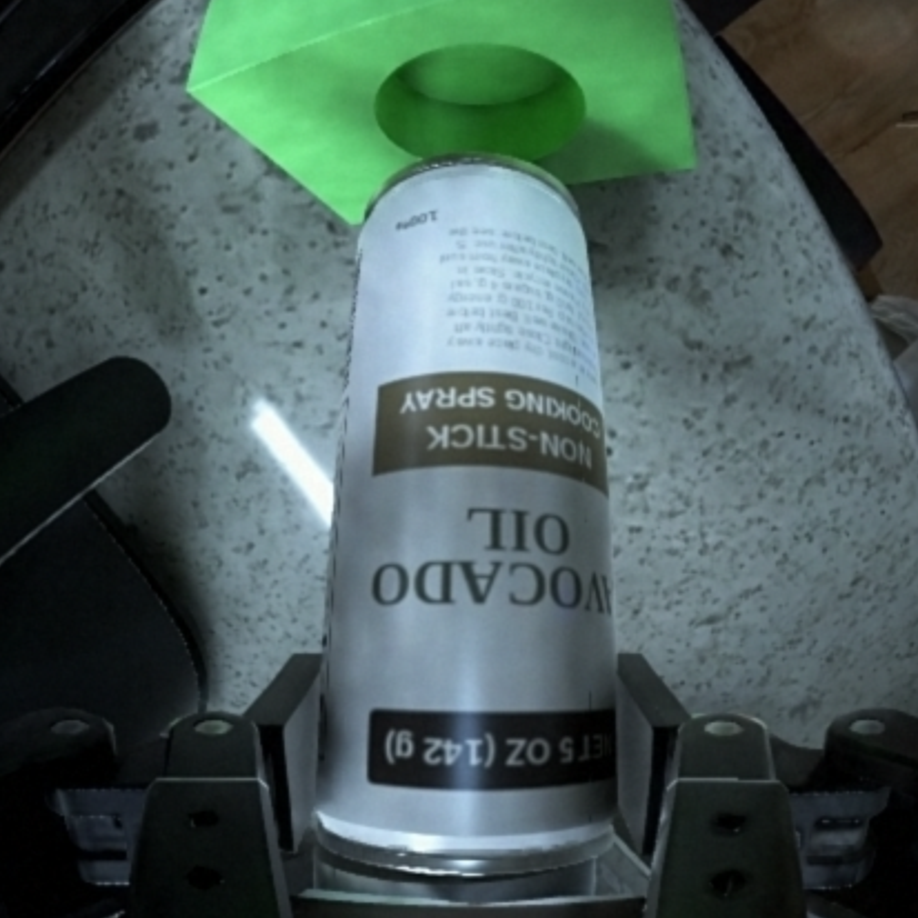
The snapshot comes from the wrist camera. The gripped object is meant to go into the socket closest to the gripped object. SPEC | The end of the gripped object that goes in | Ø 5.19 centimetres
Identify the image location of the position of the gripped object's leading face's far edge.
(472, 291)

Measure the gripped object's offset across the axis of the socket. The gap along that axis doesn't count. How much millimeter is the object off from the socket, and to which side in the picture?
2 mm to the left

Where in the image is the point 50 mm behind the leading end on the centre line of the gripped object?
(471, 424)

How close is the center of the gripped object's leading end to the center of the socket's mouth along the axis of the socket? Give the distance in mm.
32 mm

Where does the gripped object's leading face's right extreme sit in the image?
(580, 230)

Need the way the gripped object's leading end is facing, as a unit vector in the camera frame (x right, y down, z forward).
[0.02, -0.91, 0.41]

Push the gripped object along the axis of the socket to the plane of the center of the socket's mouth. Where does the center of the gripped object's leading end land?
(471, 119)

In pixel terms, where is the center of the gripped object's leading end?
(472, 229)

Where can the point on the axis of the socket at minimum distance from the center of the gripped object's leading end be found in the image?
(481, 224)

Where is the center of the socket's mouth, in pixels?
(480, 113)

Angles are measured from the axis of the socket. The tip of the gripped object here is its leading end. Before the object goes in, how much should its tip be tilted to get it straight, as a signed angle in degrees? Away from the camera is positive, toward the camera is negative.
-13°

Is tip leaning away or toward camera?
away

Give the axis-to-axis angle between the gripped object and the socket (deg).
13°
